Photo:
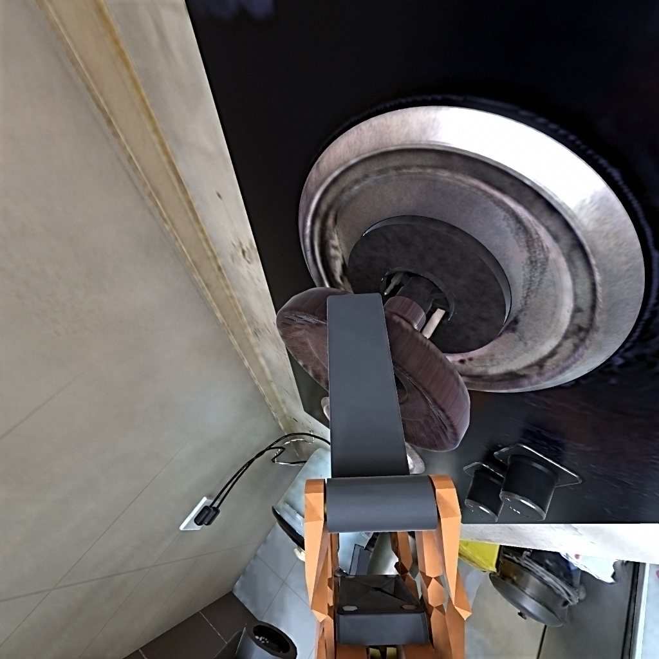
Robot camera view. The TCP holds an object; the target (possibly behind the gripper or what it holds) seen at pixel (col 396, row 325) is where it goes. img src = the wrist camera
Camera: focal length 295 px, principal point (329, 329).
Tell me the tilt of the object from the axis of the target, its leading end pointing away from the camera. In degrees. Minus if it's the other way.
-4

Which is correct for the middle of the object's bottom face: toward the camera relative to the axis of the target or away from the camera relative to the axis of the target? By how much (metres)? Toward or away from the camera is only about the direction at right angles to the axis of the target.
0.0002 m away

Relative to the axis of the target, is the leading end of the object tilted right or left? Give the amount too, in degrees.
1° right
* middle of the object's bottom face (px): (372, 360)
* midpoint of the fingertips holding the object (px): (353, 328)
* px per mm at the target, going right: 1.6
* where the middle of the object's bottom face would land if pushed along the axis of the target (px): (396, 326)
